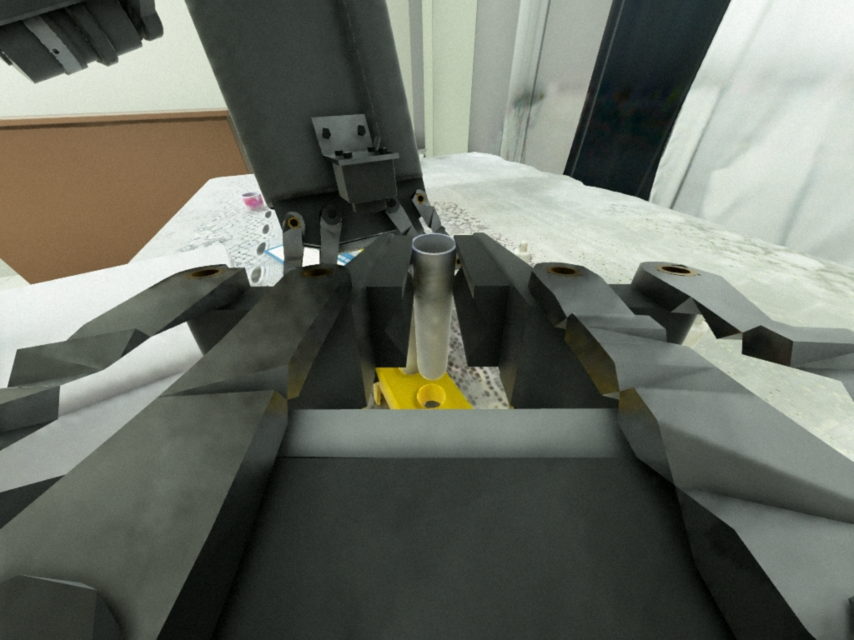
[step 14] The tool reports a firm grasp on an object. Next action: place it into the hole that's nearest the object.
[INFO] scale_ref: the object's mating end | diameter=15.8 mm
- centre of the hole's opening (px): (431, 395)
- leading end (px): (432, 371)
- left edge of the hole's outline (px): (417, 395)
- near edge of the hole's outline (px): (431, 407)
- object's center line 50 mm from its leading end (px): (433, 300)
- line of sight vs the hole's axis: 34°
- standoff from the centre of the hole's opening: 19.7 mm
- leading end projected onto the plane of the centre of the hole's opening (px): (432, 392)
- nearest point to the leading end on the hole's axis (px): (430, 374)

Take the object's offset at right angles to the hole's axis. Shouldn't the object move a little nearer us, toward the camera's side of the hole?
Yes

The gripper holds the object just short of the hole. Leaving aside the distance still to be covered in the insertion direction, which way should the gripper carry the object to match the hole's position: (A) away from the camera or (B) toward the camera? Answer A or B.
B

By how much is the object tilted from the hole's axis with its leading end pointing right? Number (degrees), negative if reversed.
-1

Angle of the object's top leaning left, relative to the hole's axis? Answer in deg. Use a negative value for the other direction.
-1
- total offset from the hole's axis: 2.1 mm
